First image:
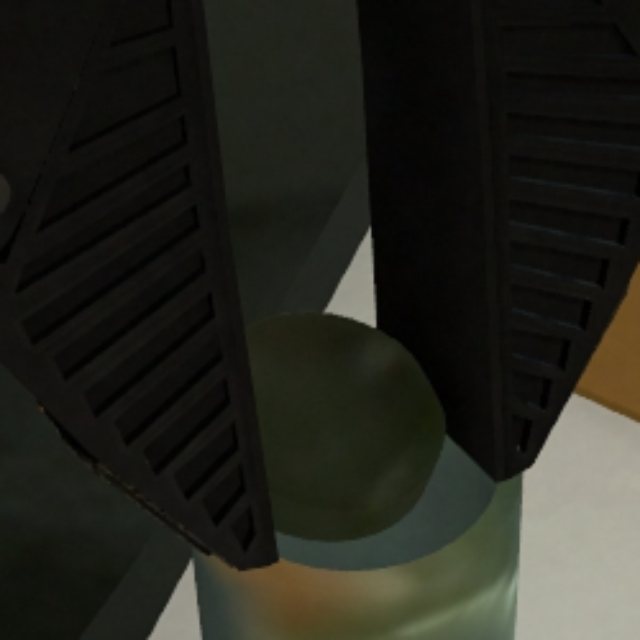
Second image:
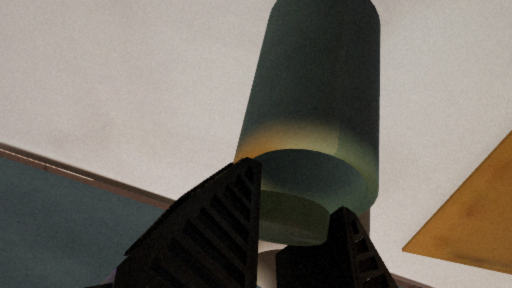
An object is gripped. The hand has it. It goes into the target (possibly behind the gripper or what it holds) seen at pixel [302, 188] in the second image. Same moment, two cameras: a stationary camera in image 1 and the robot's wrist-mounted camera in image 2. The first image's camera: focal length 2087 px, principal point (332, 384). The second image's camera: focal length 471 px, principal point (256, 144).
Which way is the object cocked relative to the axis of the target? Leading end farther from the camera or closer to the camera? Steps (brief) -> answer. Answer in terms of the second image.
If it were straight, the object would be seen about 59° from end-on
It's seen about 76° from end-on
Its rear end leans 76 - 59 = 17° farther from the camera, so its leading end points closer to the camera
So: Closer
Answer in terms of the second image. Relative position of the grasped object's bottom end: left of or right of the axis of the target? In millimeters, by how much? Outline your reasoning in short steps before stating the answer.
Leading end at (277, 205), target at (302, 188)
Gap along the axis ≈ 7.2 mm
Pushed straight in, it lands at (281, 181)
Its miss has a component of 22.3 px left
Scale that way ≈ 3.91 px/mm
Offset = 22.3 / 3.91 = 5.7 mm
So: 5.7 mm left
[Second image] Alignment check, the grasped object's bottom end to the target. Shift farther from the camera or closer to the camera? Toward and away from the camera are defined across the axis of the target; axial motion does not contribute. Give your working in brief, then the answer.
The second image: leading end at (277, 205), target at (302, 188)
The first image: leading end at (314, 442), target at (353, 459)
Let g be the gap along the axis, d the offset away from the second image's camera, and s the offset to the right in the second image
s ≈ -5.7 mm
In the second image it looks 5.1 mm out along the axis: 0.84 g + 0.55 d + 0.02 s = 5.1
In the first image it looks -4.2 mm across the axis (right is positive): 0.87 d + 0.5 s = -4.2
Solving: g = 7.2 mm, d = -1.6 mm
So: Farther
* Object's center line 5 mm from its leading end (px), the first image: (324, 414)
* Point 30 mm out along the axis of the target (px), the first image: (347, 254)
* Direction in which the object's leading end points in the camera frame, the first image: [-0.22, 0.60, 0.77]
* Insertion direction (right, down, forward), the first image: [0.03, 0.72, 0.69]
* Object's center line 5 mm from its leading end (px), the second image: (273, 225)
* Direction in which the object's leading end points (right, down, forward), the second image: [0.17, -0.92, 0.36]
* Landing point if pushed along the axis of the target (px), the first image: (316, 487)
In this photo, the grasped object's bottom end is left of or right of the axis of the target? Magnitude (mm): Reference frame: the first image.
4.2 mm left
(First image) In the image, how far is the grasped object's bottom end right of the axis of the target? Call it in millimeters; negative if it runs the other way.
-4.2
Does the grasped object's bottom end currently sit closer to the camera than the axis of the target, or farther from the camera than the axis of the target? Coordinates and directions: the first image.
Closer
